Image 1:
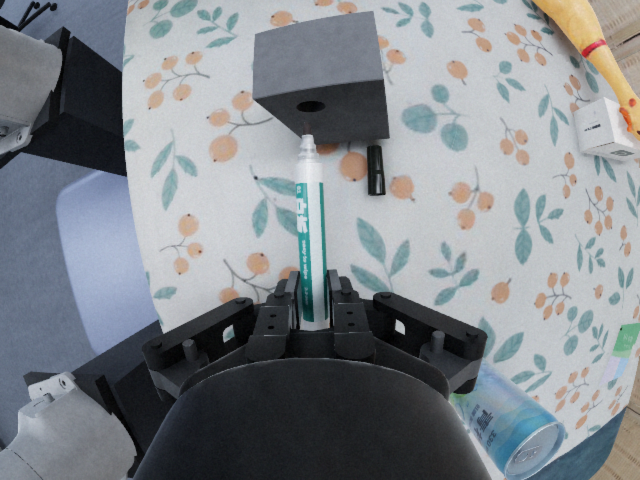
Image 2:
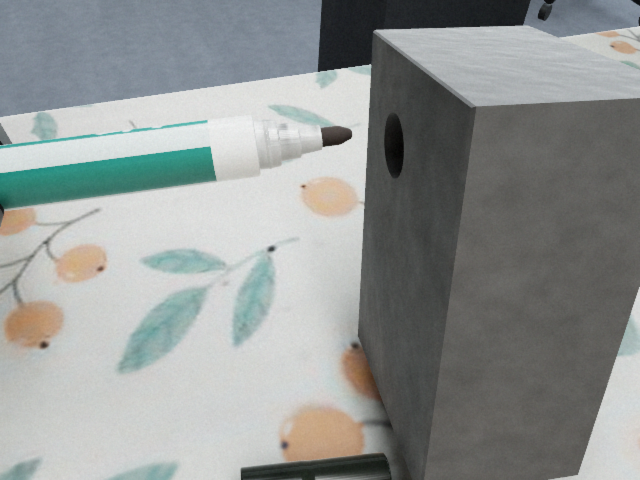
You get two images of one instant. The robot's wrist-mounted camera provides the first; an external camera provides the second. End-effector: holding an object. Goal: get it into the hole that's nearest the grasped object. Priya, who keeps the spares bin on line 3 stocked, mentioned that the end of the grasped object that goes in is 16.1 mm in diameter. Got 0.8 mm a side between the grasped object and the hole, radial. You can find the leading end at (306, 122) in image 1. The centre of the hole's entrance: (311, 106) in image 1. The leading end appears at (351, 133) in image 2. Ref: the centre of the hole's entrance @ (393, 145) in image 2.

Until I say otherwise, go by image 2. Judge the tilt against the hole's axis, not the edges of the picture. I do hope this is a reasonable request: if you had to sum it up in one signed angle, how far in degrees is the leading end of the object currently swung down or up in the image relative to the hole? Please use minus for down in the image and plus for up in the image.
+4°

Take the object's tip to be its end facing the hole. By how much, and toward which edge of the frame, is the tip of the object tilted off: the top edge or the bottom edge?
4° toward the top edge

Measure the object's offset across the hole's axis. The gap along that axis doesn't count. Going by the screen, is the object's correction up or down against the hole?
The correction is down on the screen.

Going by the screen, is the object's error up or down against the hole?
The error is up on the screen.

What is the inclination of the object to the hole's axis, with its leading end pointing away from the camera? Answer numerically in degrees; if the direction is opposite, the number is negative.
-3

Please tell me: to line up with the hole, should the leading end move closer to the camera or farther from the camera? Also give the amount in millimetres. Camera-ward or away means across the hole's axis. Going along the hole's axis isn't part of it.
closer, 0.6 mm

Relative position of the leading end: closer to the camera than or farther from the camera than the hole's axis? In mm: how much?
farther, 0.6 mm

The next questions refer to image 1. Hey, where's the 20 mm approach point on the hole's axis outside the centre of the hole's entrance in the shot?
(312, 137)

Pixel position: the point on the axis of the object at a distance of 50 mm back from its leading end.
(310, 205)

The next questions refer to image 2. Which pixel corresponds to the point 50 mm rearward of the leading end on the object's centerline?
(162, 157)

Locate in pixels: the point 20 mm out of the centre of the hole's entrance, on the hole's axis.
(320, 150)

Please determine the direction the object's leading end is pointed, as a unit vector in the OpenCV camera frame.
[0.98, -0.14, 0.10]

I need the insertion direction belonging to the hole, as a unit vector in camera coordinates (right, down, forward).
[0.98, -0.08, 0.16]

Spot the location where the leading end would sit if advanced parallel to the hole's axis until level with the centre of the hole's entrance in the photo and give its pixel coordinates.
(392, 131)

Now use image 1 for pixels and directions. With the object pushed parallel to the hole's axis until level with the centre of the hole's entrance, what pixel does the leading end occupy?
(306, 105)

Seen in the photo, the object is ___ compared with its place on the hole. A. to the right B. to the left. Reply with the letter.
B

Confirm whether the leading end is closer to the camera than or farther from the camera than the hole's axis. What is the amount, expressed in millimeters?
closer, 2.8 mm

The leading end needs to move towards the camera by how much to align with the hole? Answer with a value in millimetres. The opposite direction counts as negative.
-2.8
